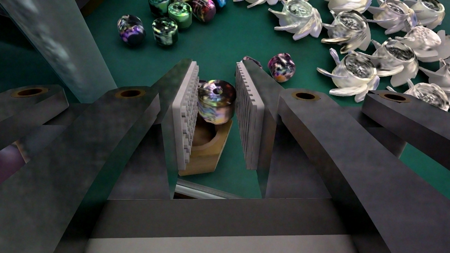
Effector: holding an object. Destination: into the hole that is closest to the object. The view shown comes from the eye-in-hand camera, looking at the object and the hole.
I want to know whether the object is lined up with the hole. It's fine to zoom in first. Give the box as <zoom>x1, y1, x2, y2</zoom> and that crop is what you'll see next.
<zoom>140, 70, 290, 220</zoom>
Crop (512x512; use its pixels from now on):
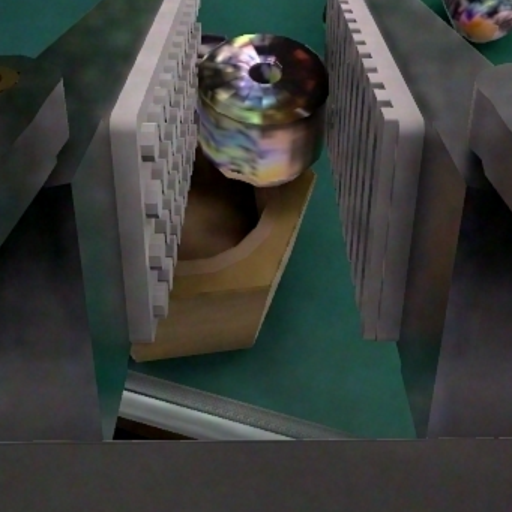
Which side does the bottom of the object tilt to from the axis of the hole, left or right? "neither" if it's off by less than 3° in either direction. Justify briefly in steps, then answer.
Bottom at (260, 155)
10 mm back along its center line: (263, 108)
If it were straight, that would be at (267, 120)
The difference has a component of 5.3 px left
At about 7.02 px/mm, that's 5.3 / 7.02 = 0.8 mm
Its top leans asin(0.8 / 10) = 5° that way, so its bottom points right
Answer: Right
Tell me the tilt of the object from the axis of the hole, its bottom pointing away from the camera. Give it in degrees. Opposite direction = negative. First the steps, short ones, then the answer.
If it were straight, the object would be seen about 31° from end-on
It's seen about 43° from end-on
Its top leans 43 - 31 = 12° away from the camera, so its bottom points towards the camera
Answer: -12
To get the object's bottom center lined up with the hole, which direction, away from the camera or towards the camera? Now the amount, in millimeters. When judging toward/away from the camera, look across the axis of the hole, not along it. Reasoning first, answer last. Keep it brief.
Bottom at (260, 155), hole at (186, 184)
Gap along the axis ≈ 2.8 mm
Pushed straight in, it lands at (259, 164)
Its miss has a component of 27.5 px away from the camera
Scale that way ≈ 5.62 px/mm
Offset = 27.5 / 5.62 = 4.9 mm
Answer: Towards, 4.9 mm
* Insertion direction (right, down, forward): [-0.13, 0.47, 0.88]
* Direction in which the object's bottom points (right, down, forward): [-0.06, 0.65, 0.76]
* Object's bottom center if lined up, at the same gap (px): (186, 175)
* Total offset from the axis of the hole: 11.9 mm
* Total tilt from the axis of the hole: 13°
